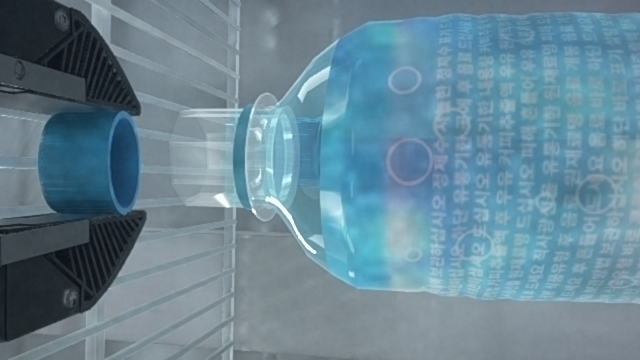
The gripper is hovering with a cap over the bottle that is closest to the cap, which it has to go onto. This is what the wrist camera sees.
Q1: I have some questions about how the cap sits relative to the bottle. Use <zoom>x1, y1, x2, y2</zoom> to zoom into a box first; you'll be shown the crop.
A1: <zoom>40, 0, 360, 320</zoom>
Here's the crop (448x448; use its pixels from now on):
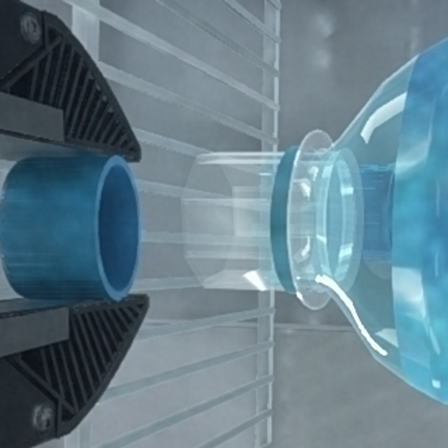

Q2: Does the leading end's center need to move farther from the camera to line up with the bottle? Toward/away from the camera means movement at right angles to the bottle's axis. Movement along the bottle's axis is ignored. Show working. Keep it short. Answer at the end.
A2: Leading end at [120, 228], bottle at [211, 219]
Gap along the axis ≈ 29.7 mm
Pushed straight on, it lands at [249, 230]
Its miss has a component of 38.2 px farther from the camera
Scale that way ≈ 1.98 px/mm
Offset = 38.2 / 1.98 = 19.3 mm
=> no

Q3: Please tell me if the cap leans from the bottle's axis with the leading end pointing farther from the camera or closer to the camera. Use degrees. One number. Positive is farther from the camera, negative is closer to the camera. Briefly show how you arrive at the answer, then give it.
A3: Leading end at [120, 228]
20 mm back along its center line: [27, 229]
If it were straight, that would be at [38, 227]
The difference has a component of 12.9 px closer to the camera
At about 2.89 px/mm, that's 12.9 / 2.89 = 4.5 mm
Its back end leans asin(4.5 / 20) = 13° that way, so its leading end points farther from the camera
=> +13

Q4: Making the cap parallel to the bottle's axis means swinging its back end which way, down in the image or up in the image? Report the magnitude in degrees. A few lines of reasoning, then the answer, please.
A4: Leading end at [120, 228]
20 mm back along its center line: [27, 229]
If it were straight, that would be at [38, 227]
The difference has a component of 2.1 px down in the image
At about 4.55 px/mm, that's 2.1 / 4.55 = 0.5 mm
Its back end leans asin(0.5 / 20) = 1° that way, so its leading end points up in the image
=> up, 1°

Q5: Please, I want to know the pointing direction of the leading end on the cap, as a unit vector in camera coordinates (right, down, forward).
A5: [1.00, -0.01, 0.03]
